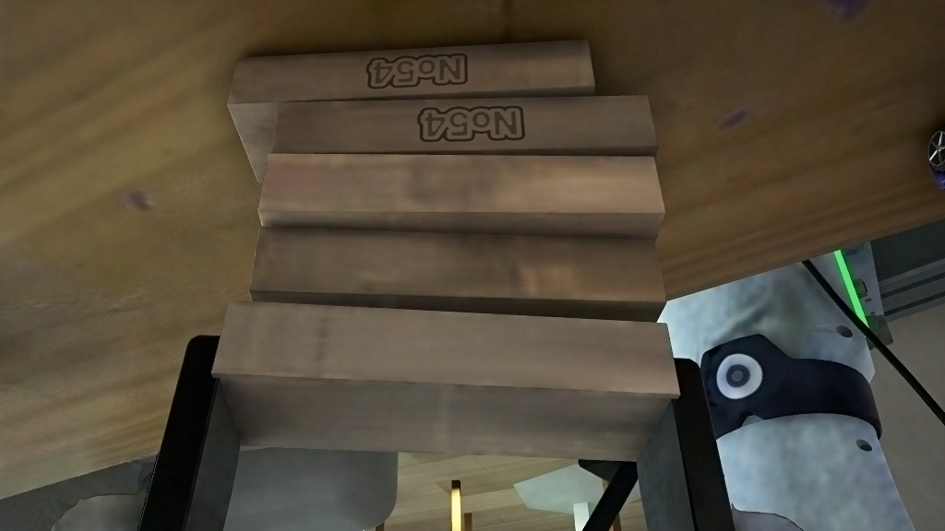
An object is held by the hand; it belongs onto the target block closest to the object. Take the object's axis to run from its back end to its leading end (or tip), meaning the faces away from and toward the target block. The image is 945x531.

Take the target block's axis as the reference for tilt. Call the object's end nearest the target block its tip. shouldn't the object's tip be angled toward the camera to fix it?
yes
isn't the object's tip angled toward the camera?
no
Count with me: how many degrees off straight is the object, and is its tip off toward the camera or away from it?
4 degrees, away from the camera.
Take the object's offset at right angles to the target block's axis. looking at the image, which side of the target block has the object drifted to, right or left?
left
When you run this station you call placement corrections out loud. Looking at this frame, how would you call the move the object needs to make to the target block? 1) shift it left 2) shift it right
2
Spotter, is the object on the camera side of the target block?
Yes
